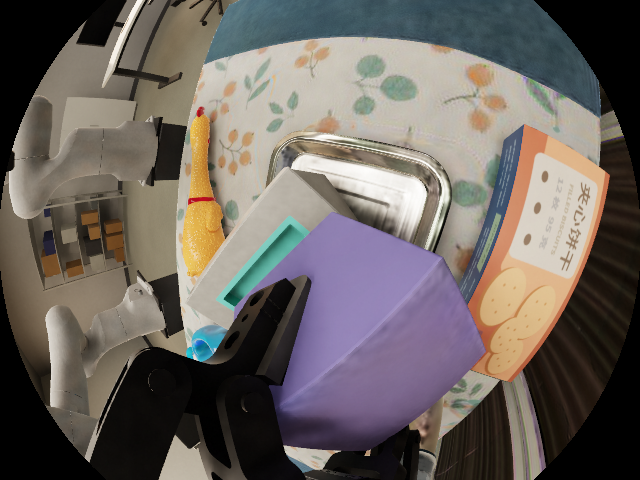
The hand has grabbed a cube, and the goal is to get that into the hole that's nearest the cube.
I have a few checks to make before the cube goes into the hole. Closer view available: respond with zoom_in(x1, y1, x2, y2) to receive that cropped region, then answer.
zoom_in(120, 90, 510, 480)
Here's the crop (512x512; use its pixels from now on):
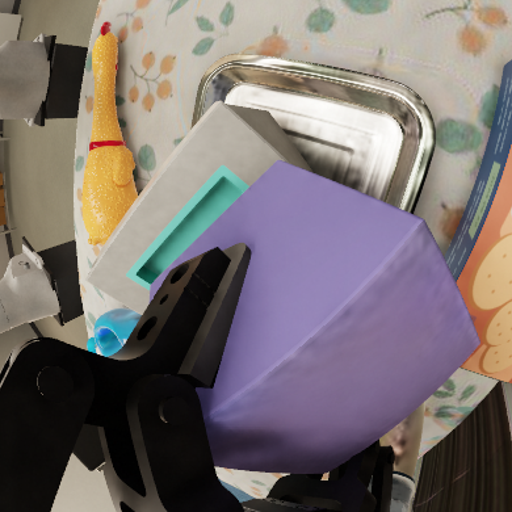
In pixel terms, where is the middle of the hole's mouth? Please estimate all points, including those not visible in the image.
[229, 265]
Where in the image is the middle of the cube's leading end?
[272, 274]
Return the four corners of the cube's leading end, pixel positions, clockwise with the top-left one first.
[273, 152], [368, 259], [270, 357], [149, 285]
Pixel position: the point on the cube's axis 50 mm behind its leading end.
[329, 357]
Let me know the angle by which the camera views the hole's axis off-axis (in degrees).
32°
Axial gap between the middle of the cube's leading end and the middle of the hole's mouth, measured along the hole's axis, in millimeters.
33 mm
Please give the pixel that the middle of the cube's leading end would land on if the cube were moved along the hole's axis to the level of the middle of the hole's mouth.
[254, 240]
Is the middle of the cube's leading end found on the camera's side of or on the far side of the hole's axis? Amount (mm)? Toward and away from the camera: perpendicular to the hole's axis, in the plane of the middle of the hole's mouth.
camera's side, 9 mm
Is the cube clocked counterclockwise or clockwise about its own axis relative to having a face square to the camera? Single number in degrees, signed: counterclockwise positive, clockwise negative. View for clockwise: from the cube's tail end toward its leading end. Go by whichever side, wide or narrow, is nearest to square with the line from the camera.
15
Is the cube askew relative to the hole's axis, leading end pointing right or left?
left
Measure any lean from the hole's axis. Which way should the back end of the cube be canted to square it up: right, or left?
It should be canted left.
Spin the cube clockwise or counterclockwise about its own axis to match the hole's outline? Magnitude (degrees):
counterclockwise, 4°
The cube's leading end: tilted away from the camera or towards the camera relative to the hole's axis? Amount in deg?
away, 1°
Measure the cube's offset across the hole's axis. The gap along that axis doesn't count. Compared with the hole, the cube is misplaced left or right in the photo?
Right
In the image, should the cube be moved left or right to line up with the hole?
Left
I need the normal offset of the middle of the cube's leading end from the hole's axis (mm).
19 mm
